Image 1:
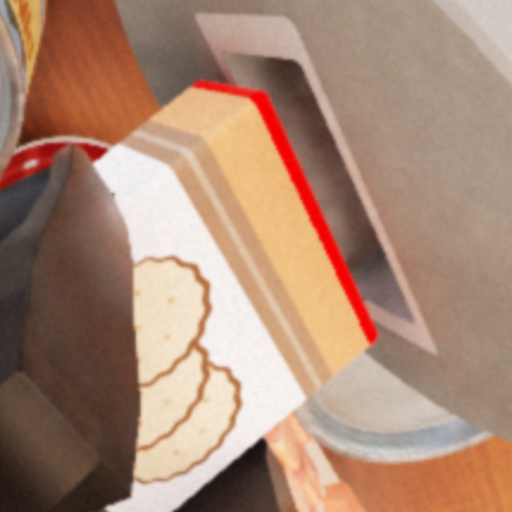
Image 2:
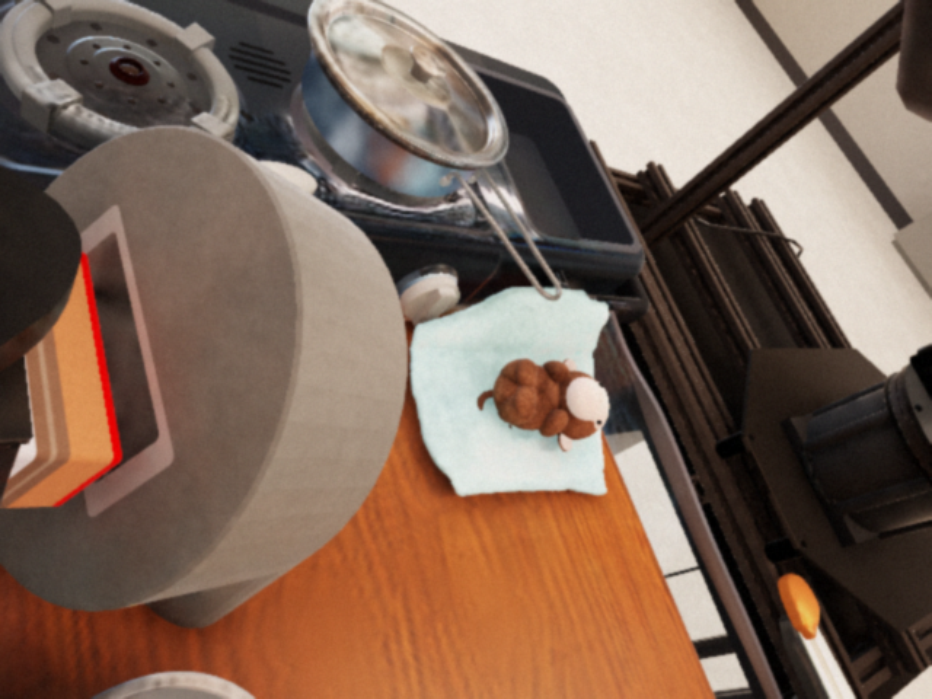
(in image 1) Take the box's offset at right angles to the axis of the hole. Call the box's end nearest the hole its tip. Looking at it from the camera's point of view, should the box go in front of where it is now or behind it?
front
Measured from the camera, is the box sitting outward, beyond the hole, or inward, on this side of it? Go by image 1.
Outward
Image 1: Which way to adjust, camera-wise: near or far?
Near.
